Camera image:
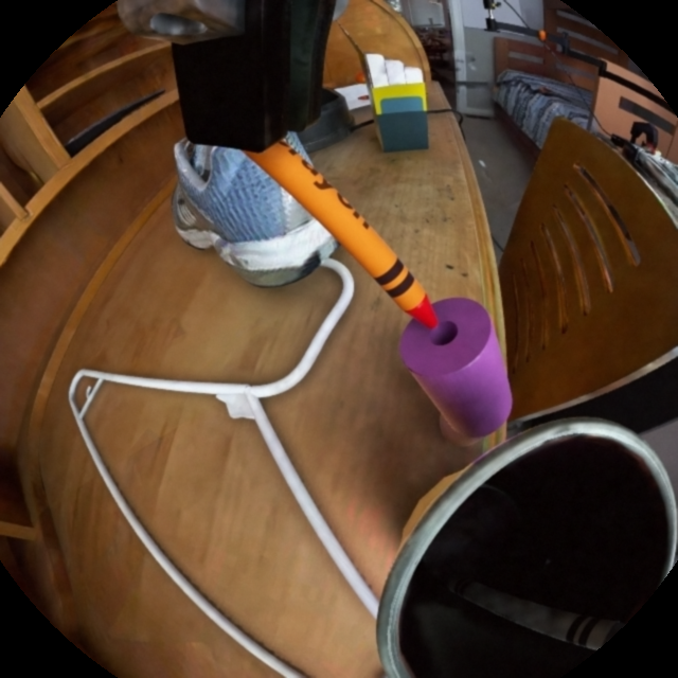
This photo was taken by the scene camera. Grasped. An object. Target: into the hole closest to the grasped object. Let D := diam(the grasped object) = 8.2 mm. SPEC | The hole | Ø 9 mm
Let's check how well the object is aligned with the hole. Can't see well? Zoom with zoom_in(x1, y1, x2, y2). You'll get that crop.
zoom_in(360, 230, 500, 370)
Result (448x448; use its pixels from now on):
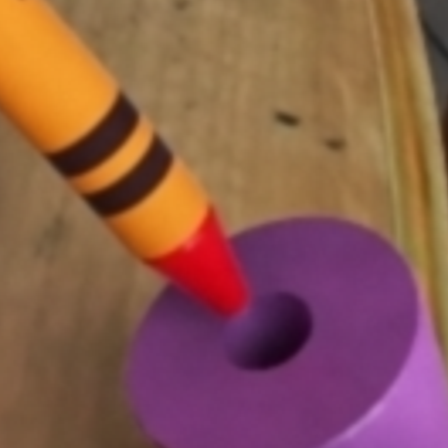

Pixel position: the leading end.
(236, 305)

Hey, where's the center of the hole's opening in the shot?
(266, 330)

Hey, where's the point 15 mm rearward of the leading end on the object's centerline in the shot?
(142, 191)

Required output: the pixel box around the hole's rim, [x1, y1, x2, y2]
[221, 292, 313, 371]

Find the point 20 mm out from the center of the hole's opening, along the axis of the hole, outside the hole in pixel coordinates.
(176, 168)

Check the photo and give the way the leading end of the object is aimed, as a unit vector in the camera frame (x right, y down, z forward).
[0.68, 0.60, 0.42]

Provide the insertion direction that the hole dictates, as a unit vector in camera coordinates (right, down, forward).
[0.57, 0.60, 0.55]

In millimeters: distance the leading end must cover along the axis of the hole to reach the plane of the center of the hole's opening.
2 mm

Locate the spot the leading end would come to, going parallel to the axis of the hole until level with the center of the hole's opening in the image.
(245, 322)

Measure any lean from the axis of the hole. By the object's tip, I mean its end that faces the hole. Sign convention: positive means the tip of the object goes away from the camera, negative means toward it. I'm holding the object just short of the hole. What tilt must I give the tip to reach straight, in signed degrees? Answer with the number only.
6.1

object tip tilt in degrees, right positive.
7.6

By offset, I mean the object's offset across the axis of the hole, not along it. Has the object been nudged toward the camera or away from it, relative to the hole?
Away from it

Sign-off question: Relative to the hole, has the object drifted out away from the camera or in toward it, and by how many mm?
Out away from the camera, 2 mm

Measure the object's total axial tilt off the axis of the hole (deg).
9.7
